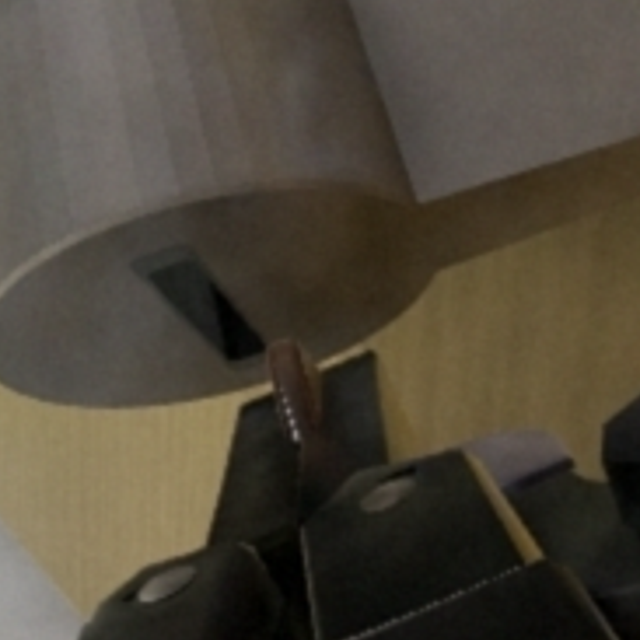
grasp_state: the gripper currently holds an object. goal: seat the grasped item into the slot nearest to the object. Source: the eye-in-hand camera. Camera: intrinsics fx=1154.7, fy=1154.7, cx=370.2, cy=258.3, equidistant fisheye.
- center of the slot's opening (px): (213, 316)
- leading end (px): (303, 370)
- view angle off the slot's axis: 67 degrees
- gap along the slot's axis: 6.4 mm
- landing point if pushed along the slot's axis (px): (287, 309)
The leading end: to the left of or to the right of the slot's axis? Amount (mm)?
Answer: right, 6.9 mm
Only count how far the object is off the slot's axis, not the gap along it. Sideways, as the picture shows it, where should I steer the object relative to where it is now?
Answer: Further left
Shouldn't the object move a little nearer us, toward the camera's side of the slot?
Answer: Yes
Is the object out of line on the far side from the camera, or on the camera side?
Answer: On the far side from the camera, 2.9 mm.
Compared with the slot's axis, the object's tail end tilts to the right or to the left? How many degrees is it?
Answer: 0 degrees
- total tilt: 1 degree
